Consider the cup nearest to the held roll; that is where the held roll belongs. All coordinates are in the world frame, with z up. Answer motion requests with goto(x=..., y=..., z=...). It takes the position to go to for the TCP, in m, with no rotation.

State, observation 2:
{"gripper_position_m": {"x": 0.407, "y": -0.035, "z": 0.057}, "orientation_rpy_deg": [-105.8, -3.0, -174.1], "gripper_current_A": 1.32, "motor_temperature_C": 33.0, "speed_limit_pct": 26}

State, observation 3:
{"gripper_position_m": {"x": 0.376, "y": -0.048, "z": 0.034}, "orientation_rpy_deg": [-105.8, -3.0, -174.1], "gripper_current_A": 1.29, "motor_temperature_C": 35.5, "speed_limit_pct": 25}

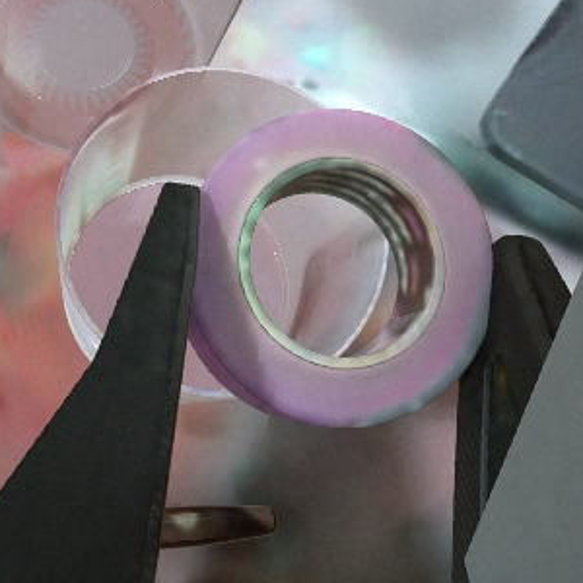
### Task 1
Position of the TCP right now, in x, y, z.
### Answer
{"x": 0.376, "y": -0.048, "z": 0.034}

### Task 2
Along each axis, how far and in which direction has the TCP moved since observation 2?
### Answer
{"x": -0.031, "y": -0.013, "z": -0.023}

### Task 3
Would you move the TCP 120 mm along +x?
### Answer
goto(x=0.496, y=-0.048, z=0.034)
